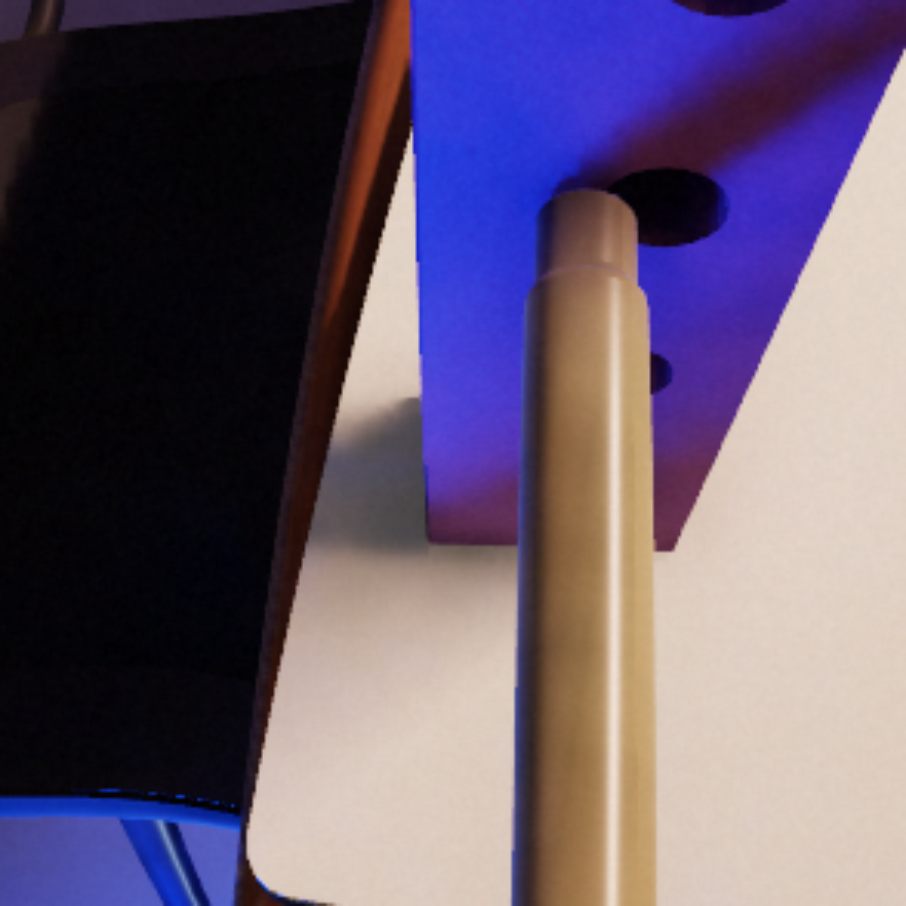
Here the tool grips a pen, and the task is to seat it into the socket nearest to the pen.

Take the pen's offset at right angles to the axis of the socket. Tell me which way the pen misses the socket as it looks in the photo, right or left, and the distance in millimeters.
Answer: Left, 7.0 millimeters

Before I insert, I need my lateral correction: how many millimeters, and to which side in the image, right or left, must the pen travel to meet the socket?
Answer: 7.0 mm, right
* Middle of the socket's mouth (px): (664, 208)
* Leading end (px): (585, 216)
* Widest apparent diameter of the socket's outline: 132 px
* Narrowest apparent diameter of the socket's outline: 79 px
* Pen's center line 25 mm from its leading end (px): (586, 460)
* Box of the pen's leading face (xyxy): [535, 185, 636, 246]
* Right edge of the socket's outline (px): (730, 209)
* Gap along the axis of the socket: 0.8 mm
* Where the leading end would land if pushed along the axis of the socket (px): (585, 210)
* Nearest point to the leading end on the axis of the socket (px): (664, 215)
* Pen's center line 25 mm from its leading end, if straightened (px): (587, 461)
